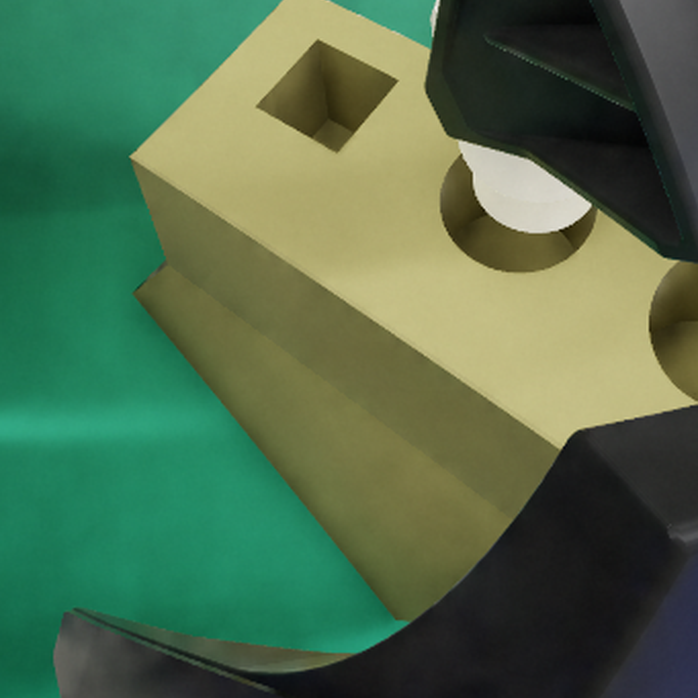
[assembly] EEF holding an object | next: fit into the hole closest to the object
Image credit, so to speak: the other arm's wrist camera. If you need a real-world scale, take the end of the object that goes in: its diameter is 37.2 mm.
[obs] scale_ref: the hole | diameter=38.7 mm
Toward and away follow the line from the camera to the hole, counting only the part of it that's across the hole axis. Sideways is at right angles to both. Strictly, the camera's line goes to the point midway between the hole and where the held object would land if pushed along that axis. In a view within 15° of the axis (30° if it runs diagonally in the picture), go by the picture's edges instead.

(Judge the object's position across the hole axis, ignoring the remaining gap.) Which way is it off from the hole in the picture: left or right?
Right
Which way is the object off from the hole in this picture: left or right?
right
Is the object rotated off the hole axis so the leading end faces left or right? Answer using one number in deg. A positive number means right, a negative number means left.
1
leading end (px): (536, 177)
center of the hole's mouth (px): (519, 199)
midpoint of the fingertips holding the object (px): (501, 42)
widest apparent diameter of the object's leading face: 126 px
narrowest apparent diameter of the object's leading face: 110 px
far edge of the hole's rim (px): (526, 132)
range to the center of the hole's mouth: 25.9 cm
